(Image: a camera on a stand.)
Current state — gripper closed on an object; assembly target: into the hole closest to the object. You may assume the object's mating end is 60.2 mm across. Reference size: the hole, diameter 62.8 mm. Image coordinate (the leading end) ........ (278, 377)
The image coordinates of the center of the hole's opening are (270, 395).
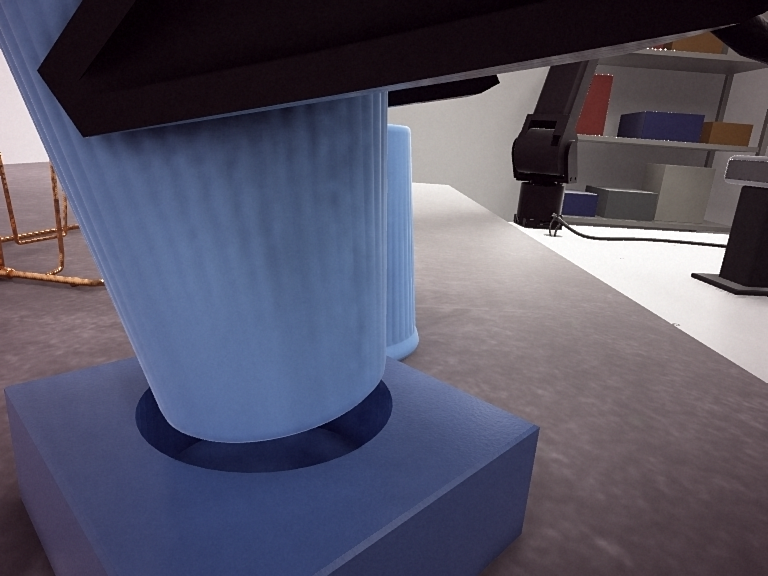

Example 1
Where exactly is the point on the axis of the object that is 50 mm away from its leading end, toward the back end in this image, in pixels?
(238, 176)
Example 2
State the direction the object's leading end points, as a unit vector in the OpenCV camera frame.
[0.10, 0.94, 0.33]
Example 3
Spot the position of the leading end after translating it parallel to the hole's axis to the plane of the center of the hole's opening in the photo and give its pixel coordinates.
(277, 399)
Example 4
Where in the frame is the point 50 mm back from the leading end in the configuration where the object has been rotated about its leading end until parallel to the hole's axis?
(280, 174)
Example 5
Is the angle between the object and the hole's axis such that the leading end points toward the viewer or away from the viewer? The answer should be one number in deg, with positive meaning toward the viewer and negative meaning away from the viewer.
-1
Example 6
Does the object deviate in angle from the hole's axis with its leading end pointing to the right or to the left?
Right
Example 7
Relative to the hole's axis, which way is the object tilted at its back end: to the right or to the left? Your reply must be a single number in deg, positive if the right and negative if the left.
-10
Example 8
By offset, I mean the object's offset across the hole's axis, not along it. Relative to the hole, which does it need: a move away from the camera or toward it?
away
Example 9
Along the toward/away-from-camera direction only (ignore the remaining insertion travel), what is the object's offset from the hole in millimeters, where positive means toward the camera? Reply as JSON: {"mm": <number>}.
{"mm": 2}
